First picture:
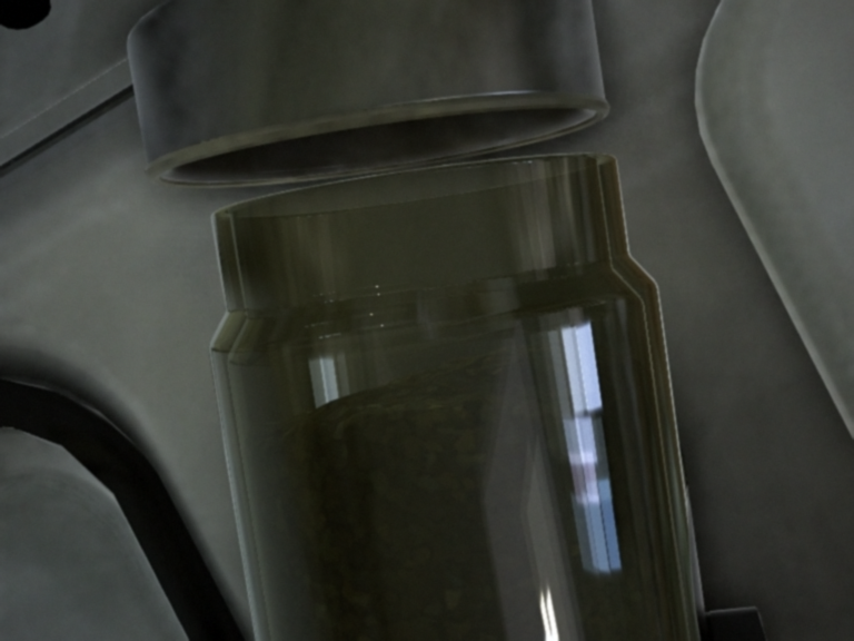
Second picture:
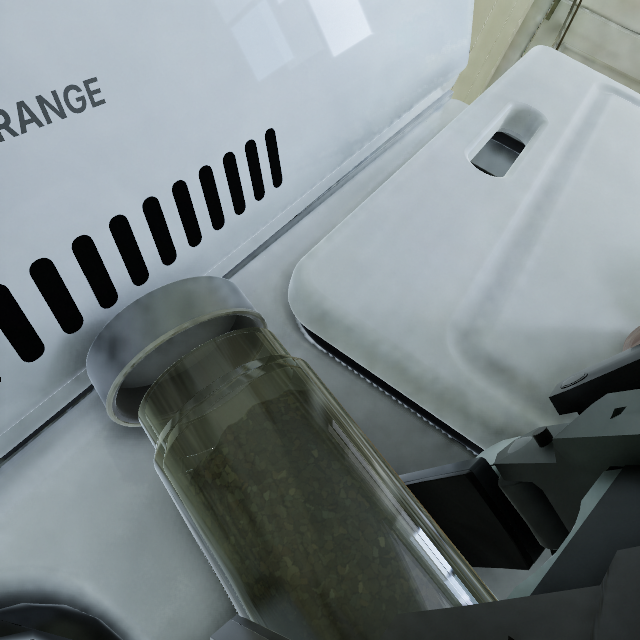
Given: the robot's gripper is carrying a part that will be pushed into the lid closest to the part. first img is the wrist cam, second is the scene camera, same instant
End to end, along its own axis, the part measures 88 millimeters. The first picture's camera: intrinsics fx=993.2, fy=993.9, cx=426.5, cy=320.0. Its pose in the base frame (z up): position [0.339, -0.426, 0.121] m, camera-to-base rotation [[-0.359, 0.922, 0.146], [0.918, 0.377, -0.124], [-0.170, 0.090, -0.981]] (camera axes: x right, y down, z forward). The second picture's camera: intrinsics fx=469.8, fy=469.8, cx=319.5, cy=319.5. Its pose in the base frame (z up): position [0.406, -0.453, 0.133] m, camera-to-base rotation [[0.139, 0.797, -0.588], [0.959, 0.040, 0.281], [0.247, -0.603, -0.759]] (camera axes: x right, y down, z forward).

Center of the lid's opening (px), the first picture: (377, 150)
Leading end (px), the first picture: (413, 186)
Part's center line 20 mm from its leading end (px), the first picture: (442, 382)
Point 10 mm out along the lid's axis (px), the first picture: (393, 249)
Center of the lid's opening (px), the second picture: (194, 371)
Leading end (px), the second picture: (211, 379)
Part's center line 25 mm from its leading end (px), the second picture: (264, 456)
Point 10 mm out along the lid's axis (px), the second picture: (214, 400)
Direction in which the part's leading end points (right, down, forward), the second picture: [-0.60, -0.70, 0.38]
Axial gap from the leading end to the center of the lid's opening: 4.1 mm
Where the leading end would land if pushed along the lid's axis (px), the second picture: (203, 367)
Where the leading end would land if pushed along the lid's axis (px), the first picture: (406, 146)
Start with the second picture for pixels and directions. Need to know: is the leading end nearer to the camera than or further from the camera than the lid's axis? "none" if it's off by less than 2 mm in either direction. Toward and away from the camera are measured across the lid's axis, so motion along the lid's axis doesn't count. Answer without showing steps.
none
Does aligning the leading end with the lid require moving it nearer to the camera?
Yes
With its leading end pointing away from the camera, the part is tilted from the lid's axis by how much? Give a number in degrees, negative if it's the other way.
+0.9
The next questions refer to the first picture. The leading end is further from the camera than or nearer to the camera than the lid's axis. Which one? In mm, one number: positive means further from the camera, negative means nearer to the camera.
+0.1
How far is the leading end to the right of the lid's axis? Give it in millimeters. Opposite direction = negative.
+2.9
